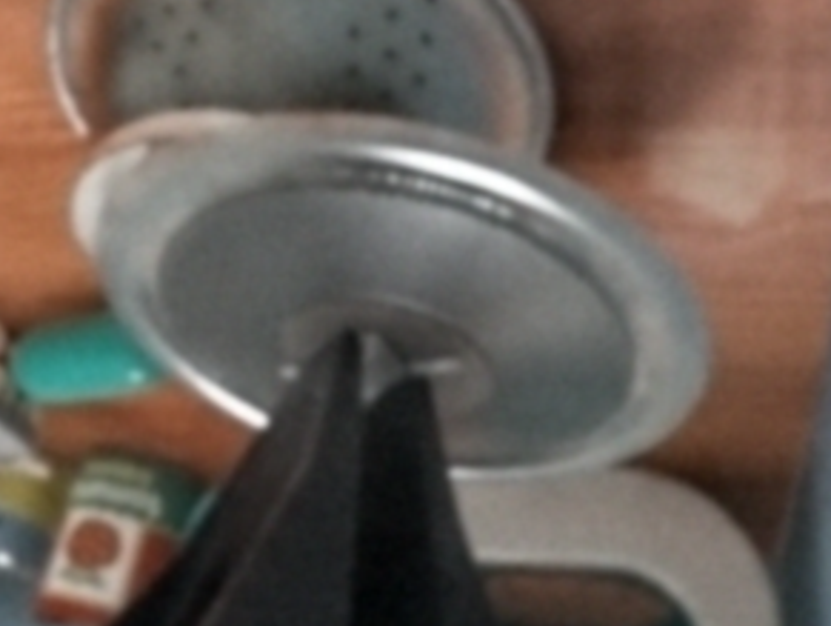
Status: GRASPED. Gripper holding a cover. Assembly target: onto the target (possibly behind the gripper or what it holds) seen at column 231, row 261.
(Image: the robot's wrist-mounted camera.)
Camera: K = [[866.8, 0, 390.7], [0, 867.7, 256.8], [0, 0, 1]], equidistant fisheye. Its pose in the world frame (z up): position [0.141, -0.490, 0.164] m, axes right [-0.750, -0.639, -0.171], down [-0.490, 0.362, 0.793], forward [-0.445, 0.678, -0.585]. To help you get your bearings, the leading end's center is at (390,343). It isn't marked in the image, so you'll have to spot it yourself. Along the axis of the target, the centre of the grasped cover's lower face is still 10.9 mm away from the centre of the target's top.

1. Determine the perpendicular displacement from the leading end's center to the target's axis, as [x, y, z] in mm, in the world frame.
[23.8, 18.9, 0.0]

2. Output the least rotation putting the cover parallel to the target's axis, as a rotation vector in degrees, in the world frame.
[2, -2, 0]

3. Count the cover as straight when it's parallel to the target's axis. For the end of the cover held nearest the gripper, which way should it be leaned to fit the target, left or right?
right

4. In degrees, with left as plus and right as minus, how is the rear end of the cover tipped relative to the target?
+2°

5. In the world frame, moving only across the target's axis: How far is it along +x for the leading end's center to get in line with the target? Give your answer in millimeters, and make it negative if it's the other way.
24

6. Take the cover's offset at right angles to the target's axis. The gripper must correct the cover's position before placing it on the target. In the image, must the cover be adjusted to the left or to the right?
To the left

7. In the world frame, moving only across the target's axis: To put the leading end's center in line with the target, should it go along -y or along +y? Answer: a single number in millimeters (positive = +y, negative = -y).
19
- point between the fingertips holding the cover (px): (367,369)
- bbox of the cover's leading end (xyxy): [98, 112, 710, 474]
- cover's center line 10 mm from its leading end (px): (377,396)
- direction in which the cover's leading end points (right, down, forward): [0.21, -0.79, 0.58]
